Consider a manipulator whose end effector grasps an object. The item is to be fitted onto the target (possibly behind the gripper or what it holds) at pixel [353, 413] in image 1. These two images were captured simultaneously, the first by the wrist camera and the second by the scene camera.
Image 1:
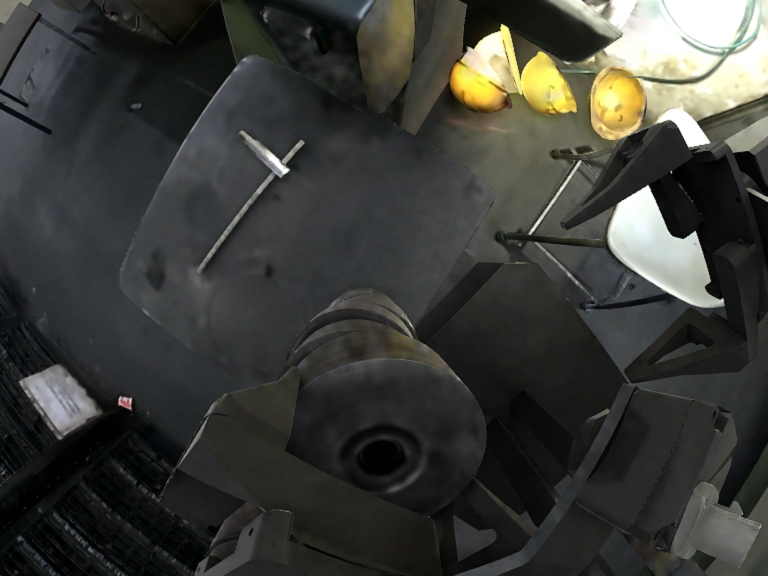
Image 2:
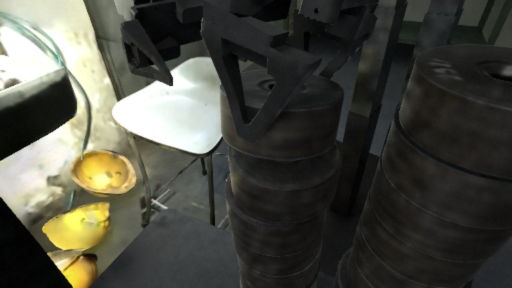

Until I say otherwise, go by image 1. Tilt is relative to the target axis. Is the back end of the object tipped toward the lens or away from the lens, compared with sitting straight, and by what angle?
Away from the lens, 3°

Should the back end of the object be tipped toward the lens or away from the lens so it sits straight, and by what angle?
Toward the lens, 3°

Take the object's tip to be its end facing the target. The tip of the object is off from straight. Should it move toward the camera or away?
away

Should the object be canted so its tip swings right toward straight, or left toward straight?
Right

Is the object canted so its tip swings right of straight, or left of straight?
Left

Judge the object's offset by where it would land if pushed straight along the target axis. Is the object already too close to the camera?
Yes

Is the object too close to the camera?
Yes.

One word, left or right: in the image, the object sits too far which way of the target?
right

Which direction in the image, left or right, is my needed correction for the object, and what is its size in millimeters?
Left, 10.0 mm
